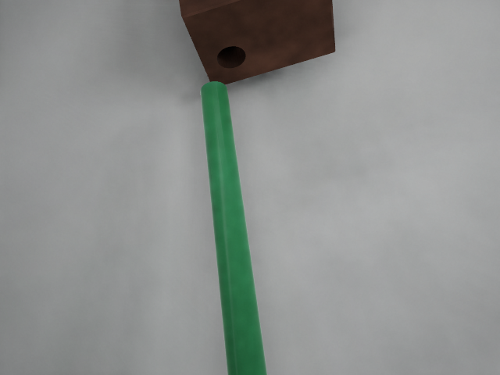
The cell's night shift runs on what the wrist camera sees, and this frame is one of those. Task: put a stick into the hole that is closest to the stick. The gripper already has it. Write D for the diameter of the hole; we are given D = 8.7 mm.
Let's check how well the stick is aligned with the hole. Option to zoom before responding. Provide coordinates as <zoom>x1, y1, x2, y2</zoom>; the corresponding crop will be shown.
<zoom>120, 10, 290, 180</zoom>
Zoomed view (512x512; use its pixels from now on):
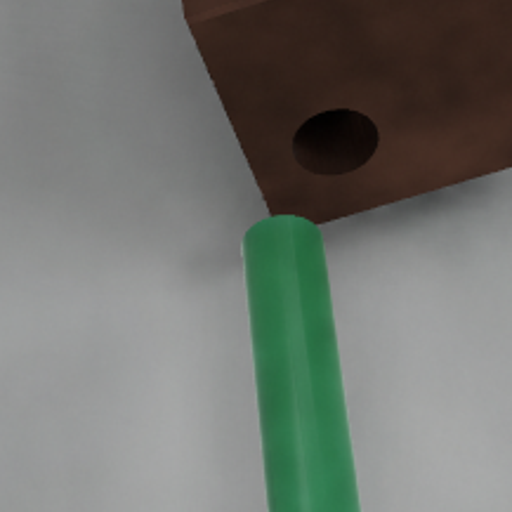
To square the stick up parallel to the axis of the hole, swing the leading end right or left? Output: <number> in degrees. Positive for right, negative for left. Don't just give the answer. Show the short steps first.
Leading end at (282,244)
20 mm back along its center line: (303,415)
If it were straight, that would be at (314,415)
The difference has a component of 10.3 px left
At about 11.52 px/mm, that's 10.3 / 11.52 = 0.9 mm
Its back end leans asin(0.9 / 20) = 3° that way, so its leading end points right
=> -3
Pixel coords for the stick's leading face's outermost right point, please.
(323,238)
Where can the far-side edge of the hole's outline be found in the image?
(341,175)
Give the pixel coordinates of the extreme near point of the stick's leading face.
(275,215)
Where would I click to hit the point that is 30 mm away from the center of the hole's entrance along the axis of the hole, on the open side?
(389,382)
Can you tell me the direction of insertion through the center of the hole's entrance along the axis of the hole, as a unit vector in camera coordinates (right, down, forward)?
[-0.18, -0.85, 0.50]
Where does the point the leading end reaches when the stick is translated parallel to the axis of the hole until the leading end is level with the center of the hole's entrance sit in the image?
(265,153)
